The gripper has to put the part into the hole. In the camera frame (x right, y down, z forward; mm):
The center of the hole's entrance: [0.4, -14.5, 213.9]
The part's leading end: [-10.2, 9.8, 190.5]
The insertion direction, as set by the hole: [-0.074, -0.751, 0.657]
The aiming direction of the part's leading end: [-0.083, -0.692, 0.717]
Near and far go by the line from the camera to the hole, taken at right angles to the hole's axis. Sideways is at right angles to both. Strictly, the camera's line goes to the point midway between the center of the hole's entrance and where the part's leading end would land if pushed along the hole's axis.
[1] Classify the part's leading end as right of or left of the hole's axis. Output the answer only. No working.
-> left

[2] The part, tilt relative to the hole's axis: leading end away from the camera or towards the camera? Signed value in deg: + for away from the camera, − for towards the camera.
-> 4.8

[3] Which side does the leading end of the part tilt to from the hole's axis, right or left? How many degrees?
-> left, 0.7 degrees

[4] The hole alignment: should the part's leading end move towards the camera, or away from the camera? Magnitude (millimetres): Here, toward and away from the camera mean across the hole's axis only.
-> away, 2.1 mm
